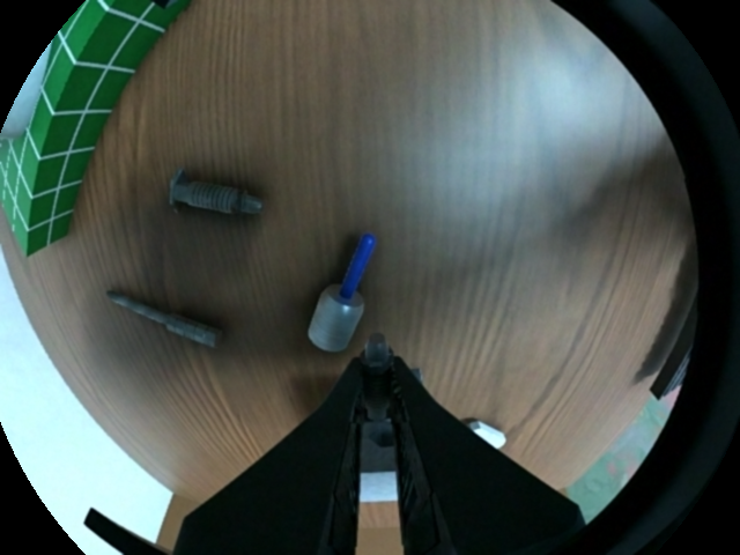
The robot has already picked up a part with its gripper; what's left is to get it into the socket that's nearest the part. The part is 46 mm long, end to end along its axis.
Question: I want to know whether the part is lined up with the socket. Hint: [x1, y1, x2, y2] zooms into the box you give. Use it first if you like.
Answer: [290, 320, 490, 520]
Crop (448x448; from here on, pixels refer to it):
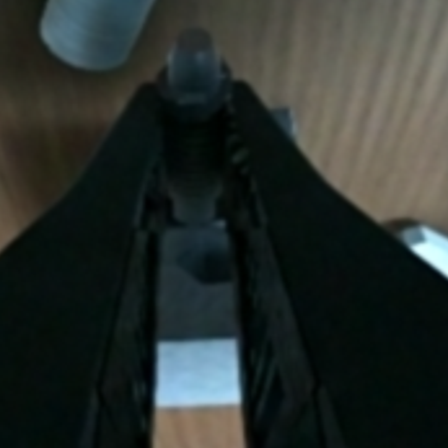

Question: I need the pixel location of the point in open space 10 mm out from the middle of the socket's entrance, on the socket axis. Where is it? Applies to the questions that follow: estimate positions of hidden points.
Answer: [227, 233]

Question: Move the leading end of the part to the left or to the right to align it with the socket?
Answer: Right

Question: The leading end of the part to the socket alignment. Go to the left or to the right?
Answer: Right

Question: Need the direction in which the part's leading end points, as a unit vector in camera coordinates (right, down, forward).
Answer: [0.02, 0.82, 0.56]

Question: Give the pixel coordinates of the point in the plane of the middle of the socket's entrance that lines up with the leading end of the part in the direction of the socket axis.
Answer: [202, 260]

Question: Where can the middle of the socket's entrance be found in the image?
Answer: [229, 258]

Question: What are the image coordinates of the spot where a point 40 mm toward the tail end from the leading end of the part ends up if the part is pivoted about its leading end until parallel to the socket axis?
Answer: [169, 42]

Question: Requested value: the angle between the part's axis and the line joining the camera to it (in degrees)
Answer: 27°

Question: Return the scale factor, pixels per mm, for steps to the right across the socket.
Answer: 4.8

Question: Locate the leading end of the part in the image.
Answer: [193, 205]

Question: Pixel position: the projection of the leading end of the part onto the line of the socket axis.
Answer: [225, 202]

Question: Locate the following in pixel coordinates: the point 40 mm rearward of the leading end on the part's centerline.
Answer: [194, 70]

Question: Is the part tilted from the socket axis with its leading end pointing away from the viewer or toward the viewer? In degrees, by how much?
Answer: Away, 9°

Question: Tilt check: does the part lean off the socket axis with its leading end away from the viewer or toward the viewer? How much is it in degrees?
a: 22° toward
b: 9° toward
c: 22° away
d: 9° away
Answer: d
